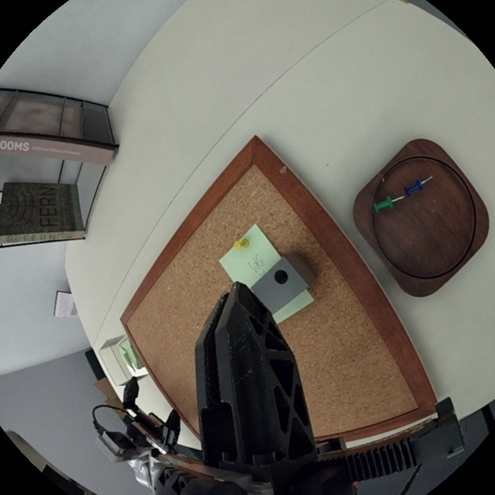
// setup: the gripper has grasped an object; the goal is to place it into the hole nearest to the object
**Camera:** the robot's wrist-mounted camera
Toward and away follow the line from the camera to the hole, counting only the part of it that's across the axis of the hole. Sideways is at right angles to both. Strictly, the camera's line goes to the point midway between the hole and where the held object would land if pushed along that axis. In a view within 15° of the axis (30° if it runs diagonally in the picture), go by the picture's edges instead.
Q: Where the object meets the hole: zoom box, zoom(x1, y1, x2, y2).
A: zoom(220, 240, 320, 340)
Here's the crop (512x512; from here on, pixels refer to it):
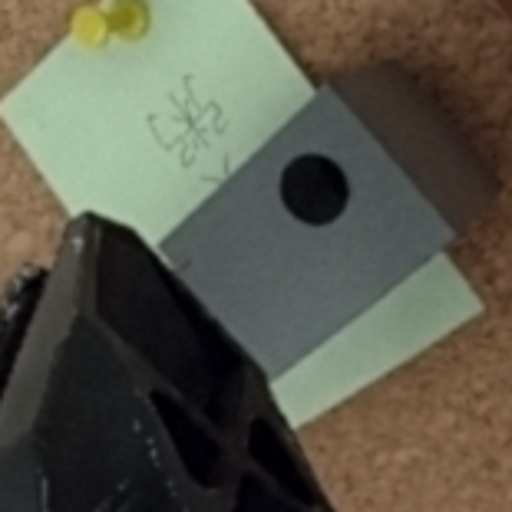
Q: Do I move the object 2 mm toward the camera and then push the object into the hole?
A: Yes. It's already straight, so go ahead.
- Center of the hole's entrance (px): (313, 189)
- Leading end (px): (192, 261)
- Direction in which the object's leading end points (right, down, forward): [0.52, -0.12, 0.84]
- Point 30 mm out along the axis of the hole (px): (200, 254)
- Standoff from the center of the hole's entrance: 29 mm
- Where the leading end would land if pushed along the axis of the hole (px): (300, 198)
